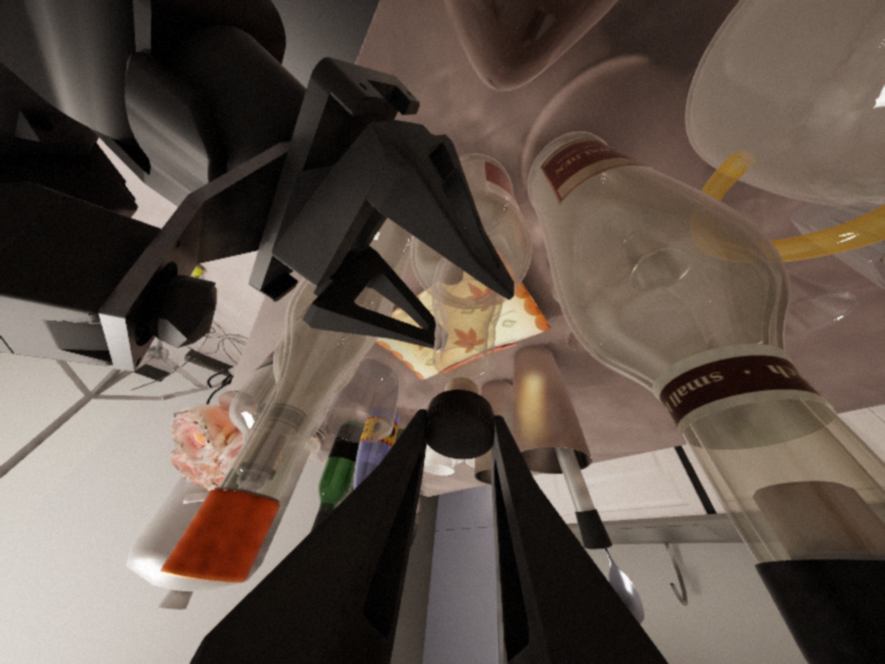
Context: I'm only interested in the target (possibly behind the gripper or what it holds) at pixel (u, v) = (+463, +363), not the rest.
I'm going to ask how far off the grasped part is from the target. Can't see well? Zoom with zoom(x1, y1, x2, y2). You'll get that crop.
zoom(420, 310, 580, 470)
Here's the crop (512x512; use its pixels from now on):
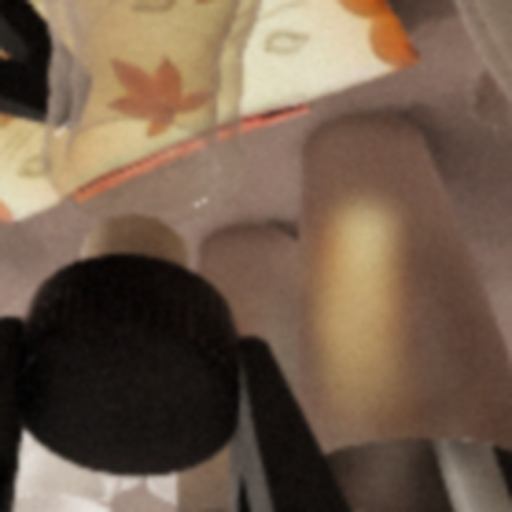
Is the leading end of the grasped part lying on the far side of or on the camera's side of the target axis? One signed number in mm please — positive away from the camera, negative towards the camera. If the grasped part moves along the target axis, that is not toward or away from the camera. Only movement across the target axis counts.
6.9
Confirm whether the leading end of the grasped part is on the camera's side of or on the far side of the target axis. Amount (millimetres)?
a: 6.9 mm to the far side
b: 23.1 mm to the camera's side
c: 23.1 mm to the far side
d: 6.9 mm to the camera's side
a
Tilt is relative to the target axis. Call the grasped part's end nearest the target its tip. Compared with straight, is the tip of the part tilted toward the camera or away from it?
The tip is tilted 14° away from the camera.
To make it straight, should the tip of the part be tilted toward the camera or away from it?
The tip should be tilted 14° toward the camera.
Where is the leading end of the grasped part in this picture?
(135, 250)
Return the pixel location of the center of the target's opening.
(140, 172)
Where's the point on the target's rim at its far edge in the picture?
(137, 216)
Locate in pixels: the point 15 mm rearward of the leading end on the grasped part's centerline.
(130, 330)
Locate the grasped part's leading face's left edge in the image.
(83, 246)
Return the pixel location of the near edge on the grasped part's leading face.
(137, 210)
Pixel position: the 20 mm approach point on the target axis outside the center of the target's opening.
(133, 292)
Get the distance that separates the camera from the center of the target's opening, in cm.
12.7 cm
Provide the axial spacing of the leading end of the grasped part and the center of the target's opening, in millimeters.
9.2
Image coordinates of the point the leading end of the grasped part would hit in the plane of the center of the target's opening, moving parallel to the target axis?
(138, 199)
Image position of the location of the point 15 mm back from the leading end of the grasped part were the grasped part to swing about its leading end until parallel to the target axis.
(129, 346)
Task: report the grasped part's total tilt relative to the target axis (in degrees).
14
